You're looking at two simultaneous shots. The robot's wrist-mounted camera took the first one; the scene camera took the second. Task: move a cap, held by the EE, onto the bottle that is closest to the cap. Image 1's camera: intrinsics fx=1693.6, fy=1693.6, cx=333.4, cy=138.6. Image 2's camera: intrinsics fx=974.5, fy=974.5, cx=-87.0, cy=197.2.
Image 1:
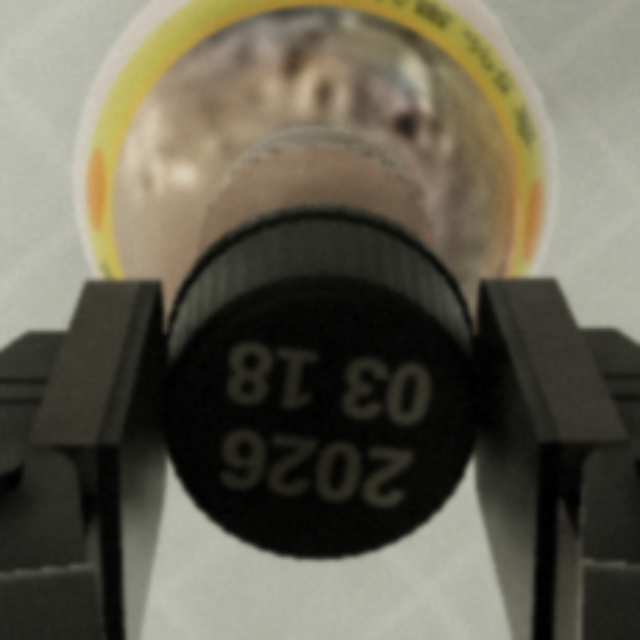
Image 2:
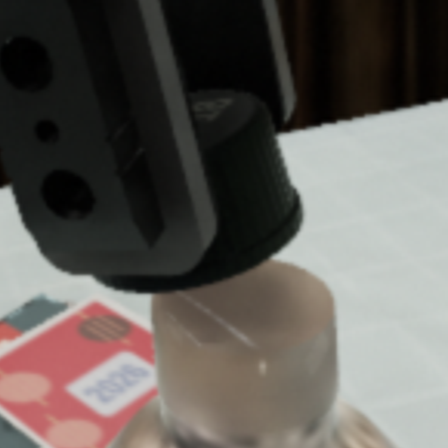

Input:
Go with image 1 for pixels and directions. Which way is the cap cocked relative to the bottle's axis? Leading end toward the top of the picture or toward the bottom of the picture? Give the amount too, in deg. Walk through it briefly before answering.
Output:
Leading end at x=319, y=346
10 mm back along its center line: x=321, y=393
If it were straight, that would be at x=320, y=372
The difference has a component of 21.7 px toward the bottom of the picture
At about 10.53 px/mm, that's 21.7 / 10.53 = 2.1 mm
Its back end leans asin(2.1 / 10) = 12° that way, so its leading end points toward the top of the picture
So: 12° up
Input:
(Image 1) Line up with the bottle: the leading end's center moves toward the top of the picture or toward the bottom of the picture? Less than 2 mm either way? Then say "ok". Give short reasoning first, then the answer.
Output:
Leading end at x=319, y=346, bottle at x=316, y=265
Gap along the axis ≈ 9.9 mm
Pushed straight on, it lands at x=319, y=324
Its miss has a component of 59.1 px toward the bottom of the picture
Scale that way ≈ 9.44 px/mm
Offset = 59.1 / 9.44 = 6.3 mm
So: up
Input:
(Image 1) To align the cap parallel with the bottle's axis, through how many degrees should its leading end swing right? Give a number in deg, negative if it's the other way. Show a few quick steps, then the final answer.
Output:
Leading end at x=319, y=346
10 mm back along its center line: x=321, y=393
If it were straight, that would be at x=320, y=372
The difference has a component of 0.4 px right
At about 10.77 px/mm, that's 0.4 / 10.77 = 0.0 mm
Its back end leans asin(0.0 / 10) = 0° that way
So: 0
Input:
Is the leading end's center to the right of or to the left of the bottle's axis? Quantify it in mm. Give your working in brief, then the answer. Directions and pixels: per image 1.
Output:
Leading end at x=319, y=346, bottle at x=316, y=265
Gap along the axis ≈ 9.9 mm
Pushed straight on, it lands at x=319, y=324
Its miss has a component of 2.6 px right
Scale that way ≈ 9.6 px/mm
Offset = 2.6 / 9.6 = 0.3 mm
So: 0.3 mm right
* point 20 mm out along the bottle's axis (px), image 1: x=317, y=305
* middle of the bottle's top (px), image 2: x=240, y=301
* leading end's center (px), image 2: x=191, y=237
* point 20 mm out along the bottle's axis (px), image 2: x=233, y=176
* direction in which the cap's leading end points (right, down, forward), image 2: [0.36, 0.88, 0.31]
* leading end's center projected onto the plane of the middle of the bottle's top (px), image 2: x=195, y=296
